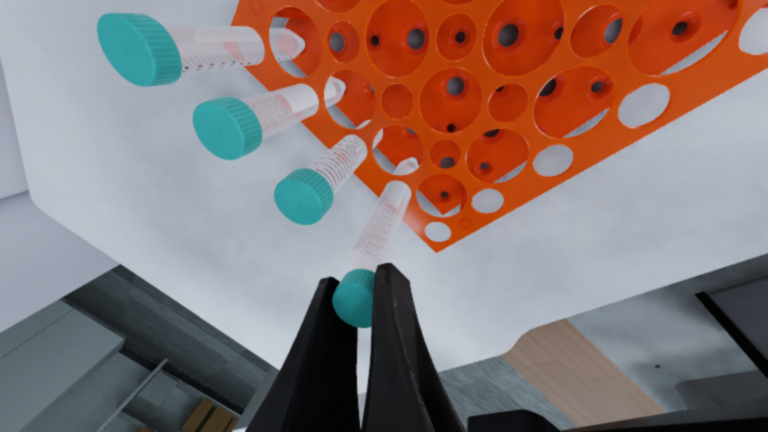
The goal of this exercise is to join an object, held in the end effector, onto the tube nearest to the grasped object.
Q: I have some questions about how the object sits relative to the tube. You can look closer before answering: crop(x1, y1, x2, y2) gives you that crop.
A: crop(310, 210, 440, 340)
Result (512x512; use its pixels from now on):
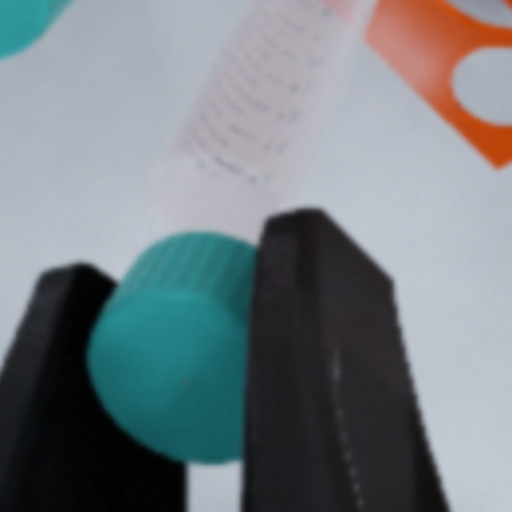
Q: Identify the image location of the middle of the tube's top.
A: [215, 206]
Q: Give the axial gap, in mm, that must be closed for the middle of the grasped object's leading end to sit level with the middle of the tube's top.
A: 8 mm
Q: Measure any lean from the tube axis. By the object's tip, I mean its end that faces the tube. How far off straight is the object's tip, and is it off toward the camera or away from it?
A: 11°, away from the camera
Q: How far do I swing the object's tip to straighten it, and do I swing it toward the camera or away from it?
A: 11°, toward the camera
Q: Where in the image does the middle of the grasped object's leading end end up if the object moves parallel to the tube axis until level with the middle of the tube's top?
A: [240, 264]
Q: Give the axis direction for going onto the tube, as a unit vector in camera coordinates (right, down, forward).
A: [0.27, -0.54, 0.80]
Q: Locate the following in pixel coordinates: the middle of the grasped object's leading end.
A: [218, 316]
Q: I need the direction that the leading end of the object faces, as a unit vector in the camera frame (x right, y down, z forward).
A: [0.25, -0.37, 0.90]
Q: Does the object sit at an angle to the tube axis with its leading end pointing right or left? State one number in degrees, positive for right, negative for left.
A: 3
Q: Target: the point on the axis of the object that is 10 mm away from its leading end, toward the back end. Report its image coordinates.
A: [186, 379]
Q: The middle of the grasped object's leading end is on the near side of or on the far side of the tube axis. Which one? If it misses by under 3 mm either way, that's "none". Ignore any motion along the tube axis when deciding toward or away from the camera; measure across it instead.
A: Far side
